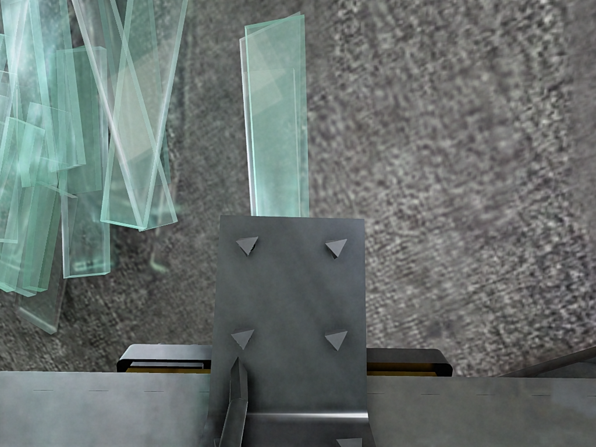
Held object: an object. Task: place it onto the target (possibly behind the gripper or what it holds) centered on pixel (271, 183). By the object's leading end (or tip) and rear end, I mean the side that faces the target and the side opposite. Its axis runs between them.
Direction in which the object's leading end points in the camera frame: [0.16, -0.13, 0.98]

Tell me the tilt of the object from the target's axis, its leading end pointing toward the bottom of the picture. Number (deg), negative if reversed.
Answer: 2

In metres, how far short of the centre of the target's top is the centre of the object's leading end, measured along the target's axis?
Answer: Can't tell exactly from nearly end-on: probably 0.000 to 0.013 m. A side view would help.
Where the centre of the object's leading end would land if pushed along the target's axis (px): [287, 172]

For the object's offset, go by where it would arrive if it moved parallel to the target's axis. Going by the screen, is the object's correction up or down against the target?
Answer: The correction is down on the screen.
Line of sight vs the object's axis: 12 degrees
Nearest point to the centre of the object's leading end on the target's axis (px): [266, 185]
